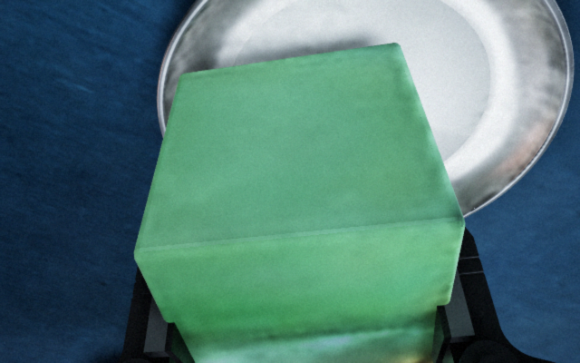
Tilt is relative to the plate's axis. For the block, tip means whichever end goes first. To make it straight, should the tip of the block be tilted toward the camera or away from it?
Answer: The tip should be tilted 5° toward the camera.

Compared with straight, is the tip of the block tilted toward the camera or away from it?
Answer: The tip is tilted 5° away from the camera.

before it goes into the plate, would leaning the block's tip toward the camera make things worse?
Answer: no

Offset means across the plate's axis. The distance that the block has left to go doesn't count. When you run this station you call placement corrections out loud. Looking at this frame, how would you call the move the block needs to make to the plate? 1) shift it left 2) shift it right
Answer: 2
